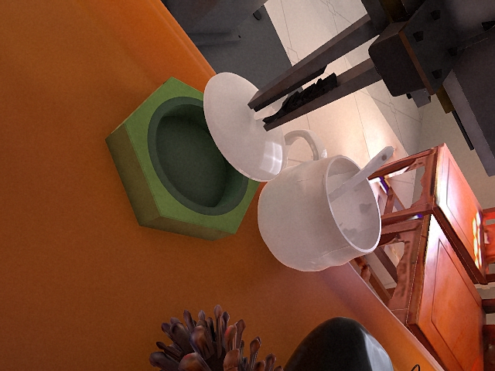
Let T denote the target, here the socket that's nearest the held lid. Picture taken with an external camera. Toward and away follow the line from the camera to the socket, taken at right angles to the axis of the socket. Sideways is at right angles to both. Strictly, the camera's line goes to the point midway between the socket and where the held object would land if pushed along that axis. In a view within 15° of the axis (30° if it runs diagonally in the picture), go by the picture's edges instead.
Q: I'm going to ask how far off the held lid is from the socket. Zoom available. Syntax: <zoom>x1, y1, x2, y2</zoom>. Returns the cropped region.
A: <zoom>120, 40, 320, 240</zoom>
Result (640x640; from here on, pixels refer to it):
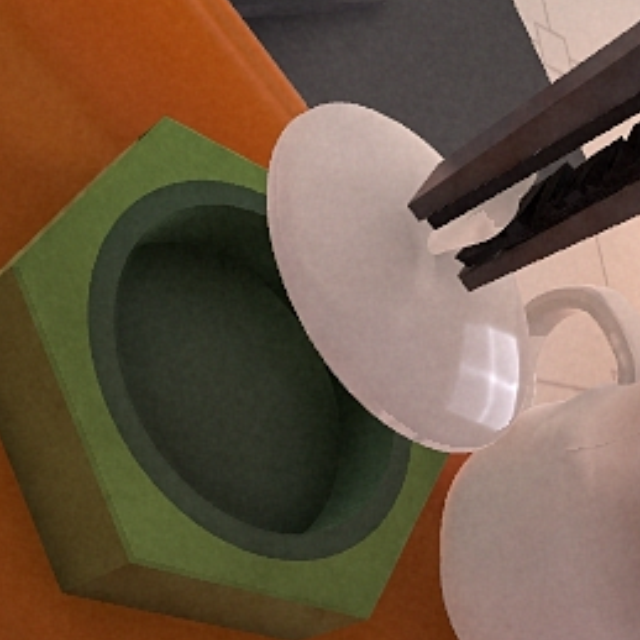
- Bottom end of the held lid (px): x=403, y=279
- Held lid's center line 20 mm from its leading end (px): x=480, y=235
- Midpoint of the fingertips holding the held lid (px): x=457, y=224
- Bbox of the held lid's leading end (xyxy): [263, 110, 519, 454]
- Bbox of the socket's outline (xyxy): [114, 205, 394, 533]
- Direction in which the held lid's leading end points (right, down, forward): [-0.74, 0.33, 0.59]

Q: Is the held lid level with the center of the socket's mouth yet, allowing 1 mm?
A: No
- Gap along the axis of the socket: 37.5 mm
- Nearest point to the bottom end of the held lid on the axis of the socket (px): x=385, y=298
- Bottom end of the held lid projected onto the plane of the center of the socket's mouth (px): x=287, y=346

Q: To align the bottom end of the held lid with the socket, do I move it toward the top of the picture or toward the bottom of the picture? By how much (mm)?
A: Down, 1.4 mm

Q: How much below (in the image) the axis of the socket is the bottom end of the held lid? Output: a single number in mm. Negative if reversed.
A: -1.4

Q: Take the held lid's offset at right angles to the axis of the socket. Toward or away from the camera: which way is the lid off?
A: Away from the camera

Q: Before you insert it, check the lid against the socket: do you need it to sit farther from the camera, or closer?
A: Closer
